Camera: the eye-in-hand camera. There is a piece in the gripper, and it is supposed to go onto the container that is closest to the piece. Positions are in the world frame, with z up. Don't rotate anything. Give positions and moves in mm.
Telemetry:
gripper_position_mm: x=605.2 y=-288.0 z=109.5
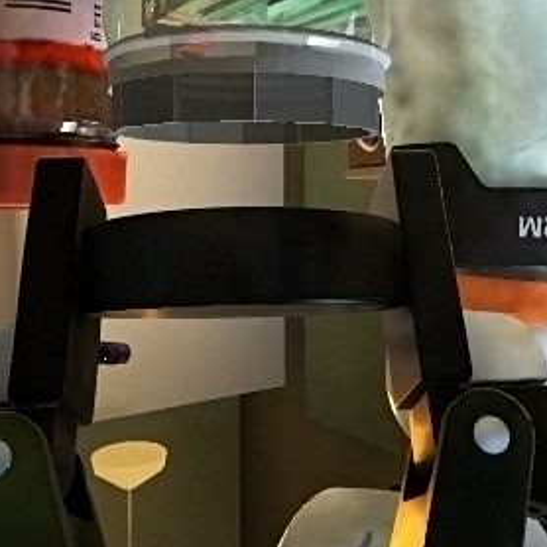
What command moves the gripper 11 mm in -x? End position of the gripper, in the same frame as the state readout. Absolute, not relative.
x=594.2 y=-288.0 z=109.5
